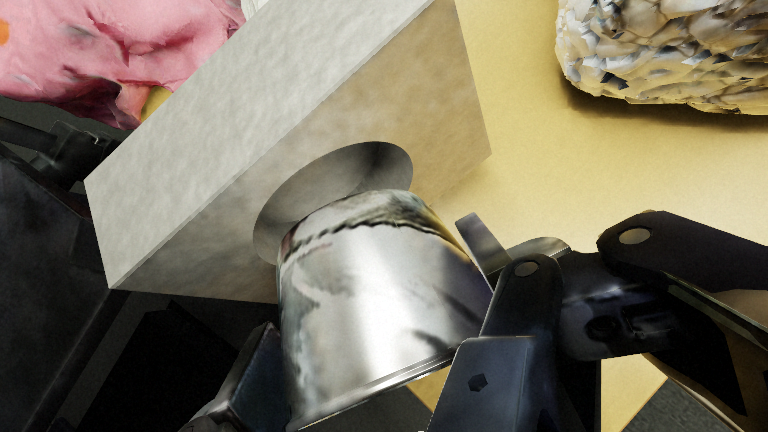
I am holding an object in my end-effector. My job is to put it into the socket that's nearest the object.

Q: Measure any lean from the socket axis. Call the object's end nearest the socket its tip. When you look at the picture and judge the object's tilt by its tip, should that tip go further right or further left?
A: The tip should go further left.
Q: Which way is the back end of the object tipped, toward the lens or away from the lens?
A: Away from the lens
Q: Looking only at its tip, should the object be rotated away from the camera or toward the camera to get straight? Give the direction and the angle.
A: Away from the camera, 2°
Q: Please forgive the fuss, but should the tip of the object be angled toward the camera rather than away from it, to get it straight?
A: No
